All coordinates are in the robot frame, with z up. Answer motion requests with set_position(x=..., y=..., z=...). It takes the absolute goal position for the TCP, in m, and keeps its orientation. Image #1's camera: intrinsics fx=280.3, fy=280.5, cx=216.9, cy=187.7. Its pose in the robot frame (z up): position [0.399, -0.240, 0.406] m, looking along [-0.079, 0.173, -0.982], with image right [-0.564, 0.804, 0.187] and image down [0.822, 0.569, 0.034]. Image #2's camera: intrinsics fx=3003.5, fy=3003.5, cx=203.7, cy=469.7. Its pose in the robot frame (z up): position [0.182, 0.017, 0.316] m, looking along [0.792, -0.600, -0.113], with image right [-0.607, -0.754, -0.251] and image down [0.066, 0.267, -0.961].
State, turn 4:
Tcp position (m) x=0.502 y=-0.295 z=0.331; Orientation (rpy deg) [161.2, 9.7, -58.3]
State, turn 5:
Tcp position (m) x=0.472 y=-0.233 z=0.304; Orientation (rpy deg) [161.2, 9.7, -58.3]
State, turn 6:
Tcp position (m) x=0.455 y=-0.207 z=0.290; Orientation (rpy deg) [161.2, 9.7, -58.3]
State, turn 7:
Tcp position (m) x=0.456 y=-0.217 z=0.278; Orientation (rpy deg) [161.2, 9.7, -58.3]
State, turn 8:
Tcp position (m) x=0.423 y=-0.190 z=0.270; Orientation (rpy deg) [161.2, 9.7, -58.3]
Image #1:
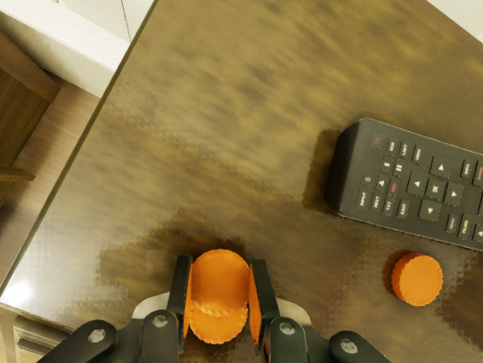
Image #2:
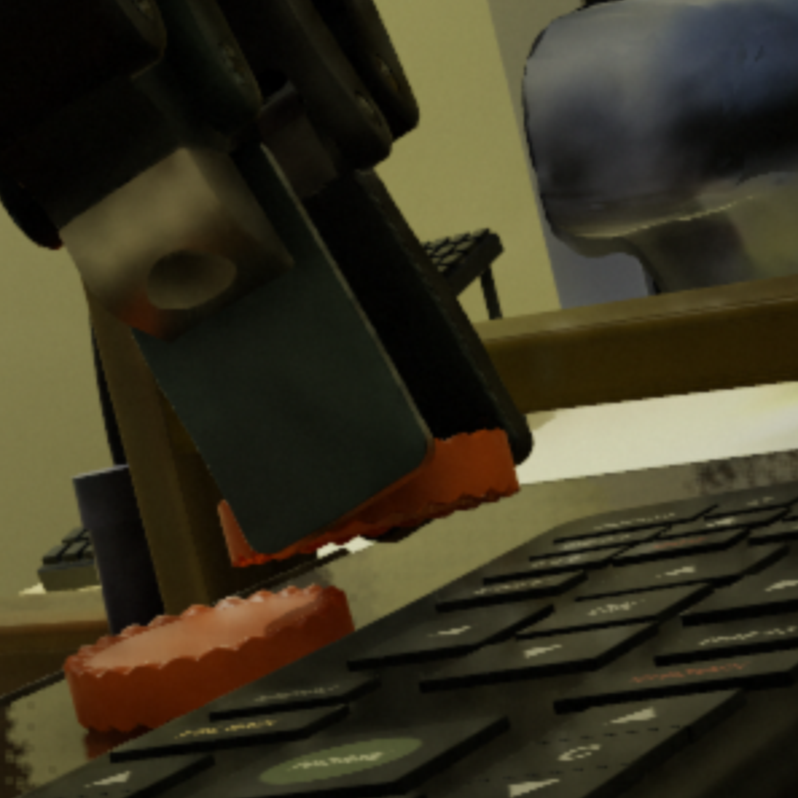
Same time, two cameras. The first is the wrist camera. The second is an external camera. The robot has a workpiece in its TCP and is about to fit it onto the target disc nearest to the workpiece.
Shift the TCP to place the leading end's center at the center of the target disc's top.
set_position(x=0.440, y=-0.177, z=0.264)

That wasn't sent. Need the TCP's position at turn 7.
x=0.456 y=-0.217 z=0.278

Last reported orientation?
[161.2, 9.7, -58.3]
